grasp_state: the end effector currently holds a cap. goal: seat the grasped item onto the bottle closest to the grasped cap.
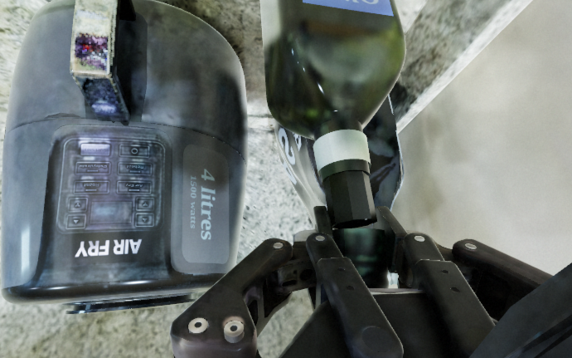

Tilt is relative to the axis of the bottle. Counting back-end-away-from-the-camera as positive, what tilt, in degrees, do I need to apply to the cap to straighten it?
-3 degrees

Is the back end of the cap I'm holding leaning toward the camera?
No.

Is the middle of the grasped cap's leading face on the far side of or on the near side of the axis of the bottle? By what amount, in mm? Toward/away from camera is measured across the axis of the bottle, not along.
Can't tell exactly from this view: probably between 3.0 mm to the near side and 9.0 mm to the far side. A closer look or another angle would help.

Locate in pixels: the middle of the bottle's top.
(353, 224)

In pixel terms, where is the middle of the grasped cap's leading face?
(354, 231)

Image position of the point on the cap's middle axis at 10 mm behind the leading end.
(355, 250)

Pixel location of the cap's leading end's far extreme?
(355, 234)

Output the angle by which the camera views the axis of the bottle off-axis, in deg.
79

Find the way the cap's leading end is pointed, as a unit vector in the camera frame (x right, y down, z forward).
[0.01, -0.97, 0.24]

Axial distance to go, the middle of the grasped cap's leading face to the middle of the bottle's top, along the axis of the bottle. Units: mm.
4.0 mm

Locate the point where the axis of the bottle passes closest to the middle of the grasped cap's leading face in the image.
(354, 231)

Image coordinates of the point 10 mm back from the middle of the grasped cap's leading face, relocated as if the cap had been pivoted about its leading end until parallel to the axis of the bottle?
(357, 250)

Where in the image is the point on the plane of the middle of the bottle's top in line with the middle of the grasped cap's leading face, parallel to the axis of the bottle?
(353, 224)

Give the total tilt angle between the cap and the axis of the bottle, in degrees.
7
